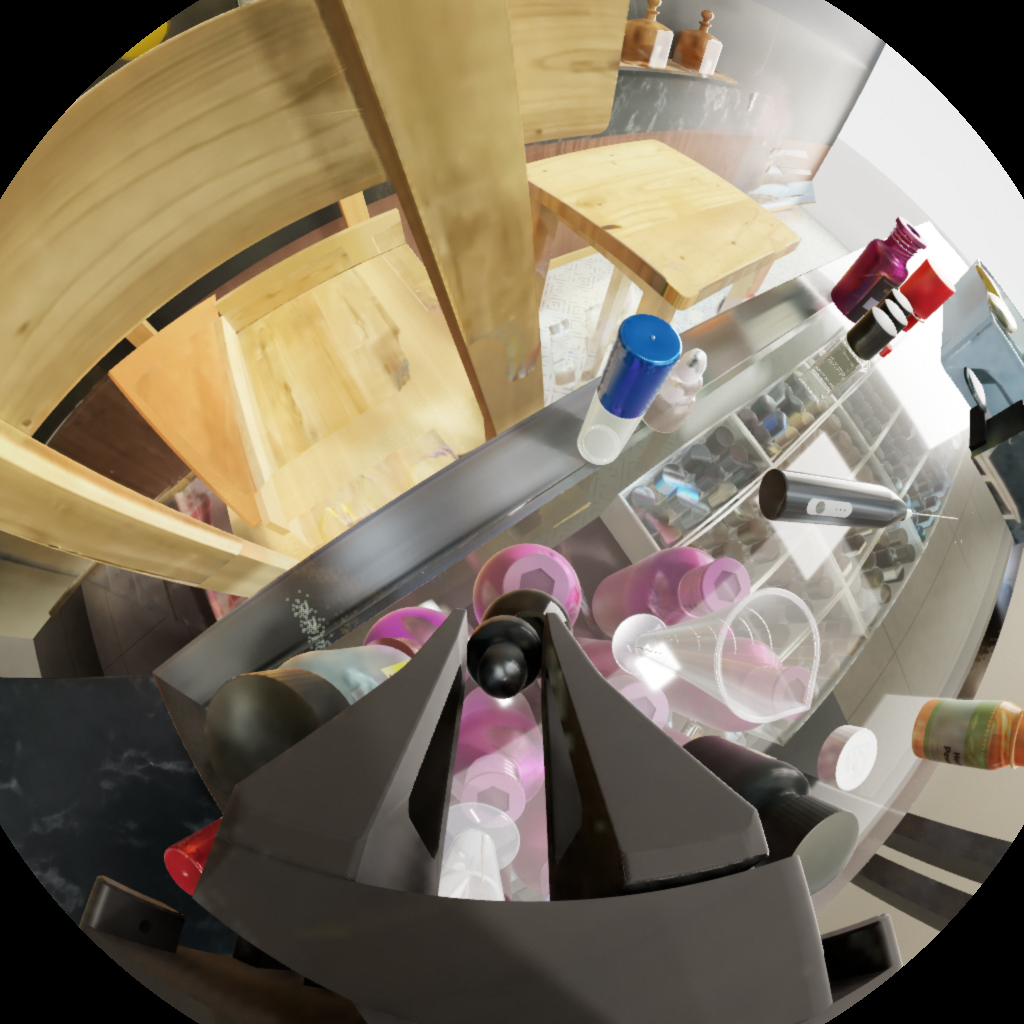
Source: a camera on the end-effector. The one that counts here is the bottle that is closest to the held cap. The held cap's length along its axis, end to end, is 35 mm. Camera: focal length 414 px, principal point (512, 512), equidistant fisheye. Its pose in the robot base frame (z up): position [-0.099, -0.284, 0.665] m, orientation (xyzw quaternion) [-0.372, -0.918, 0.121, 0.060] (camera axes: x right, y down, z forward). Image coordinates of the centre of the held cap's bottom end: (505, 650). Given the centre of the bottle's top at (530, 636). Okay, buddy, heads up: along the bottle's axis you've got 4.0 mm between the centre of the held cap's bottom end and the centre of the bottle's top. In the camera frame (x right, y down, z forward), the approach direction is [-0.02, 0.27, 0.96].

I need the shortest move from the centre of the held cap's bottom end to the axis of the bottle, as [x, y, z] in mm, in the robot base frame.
[-8.4, 2.8, 0.0]

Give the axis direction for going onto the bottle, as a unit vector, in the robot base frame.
[0.00, 0.00, -1.00]

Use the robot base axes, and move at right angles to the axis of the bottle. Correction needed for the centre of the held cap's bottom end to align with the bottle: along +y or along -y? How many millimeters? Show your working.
Move right ≈ 8.0 mm, along [-0.72, 0.70, 0.00]
Move toward the bottom of the picture ≈ -3.9 mm, along [0.70, 0.72, 0.00]
y: 8.0 × 0.7 + -3.9 × 0.72 = 2.8 mm
Answer: +y, 2.8 mm

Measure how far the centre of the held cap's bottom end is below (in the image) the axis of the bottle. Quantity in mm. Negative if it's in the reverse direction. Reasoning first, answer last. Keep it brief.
Leading end at (505, 650), bottle at (530, 636)
Gap along the axis ≈ 4.0 mm
Pushed straight on, it lands at (505, 649)
Its miss has a component of 12.3 px toward the bottom of the picture
Scale that way ≈ 3.15 px/mm
Offset = 12.3 / 3.15 = 3.9 mm
Answer: 3.9

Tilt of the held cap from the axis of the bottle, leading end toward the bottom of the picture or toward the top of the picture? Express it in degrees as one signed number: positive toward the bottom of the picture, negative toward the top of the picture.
-8

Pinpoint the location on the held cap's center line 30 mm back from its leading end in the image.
(502, 675)

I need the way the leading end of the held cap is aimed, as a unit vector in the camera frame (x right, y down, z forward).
[0.01, 0.13, 0.99]

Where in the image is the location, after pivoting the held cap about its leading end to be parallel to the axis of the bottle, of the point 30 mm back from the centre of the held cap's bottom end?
(505, 658)

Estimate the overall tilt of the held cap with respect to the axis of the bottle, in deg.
8°
